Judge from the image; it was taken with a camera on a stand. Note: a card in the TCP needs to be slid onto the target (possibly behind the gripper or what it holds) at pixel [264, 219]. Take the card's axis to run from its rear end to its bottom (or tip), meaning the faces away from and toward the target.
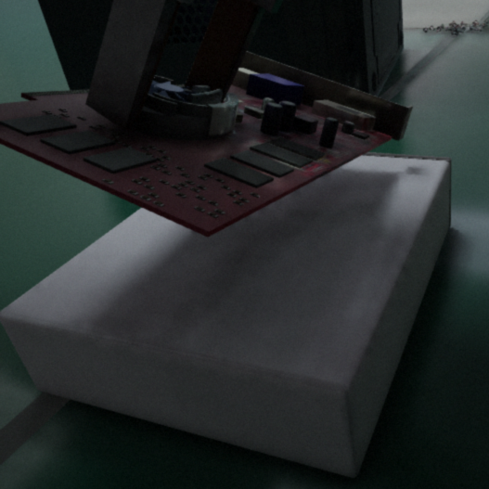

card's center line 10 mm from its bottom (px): (232, 104)
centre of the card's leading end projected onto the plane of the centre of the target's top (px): (249, 226)
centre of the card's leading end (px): (227, 127)
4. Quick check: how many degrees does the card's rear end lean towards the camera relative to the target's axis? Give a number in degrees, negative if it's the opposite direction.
-1
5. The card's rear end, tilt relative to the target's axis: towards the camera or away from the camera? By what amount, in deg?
1 degree away
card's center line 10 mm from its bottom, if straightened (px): (223, 104)
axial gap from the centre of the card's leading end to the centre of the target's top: 49 mm
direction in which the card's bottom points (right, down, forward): [-0.26, 0.89, 0.38]
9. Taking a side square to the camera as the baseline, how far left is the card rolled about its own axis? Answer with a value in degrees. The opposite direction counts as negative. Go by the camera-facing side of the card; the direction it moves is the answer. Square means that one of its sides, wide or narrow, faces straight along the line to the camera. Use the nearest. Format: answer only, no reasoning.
+30
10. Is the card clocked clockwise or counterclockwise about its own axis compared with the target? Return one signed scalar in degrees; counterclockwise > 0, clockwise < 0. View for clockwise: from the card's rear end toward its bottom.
-1
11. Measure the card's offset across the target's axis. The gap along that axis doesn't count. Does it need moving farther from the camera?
Yes.
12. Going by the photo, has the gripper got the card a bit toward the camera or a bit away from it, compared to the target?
A bit toward the camera, 3 mm.
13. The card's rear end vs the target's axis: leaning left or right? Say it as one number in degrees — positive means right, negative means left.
+21
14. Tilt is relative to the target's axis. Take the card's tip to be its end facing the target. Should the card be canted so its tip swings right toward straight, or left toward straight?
Right
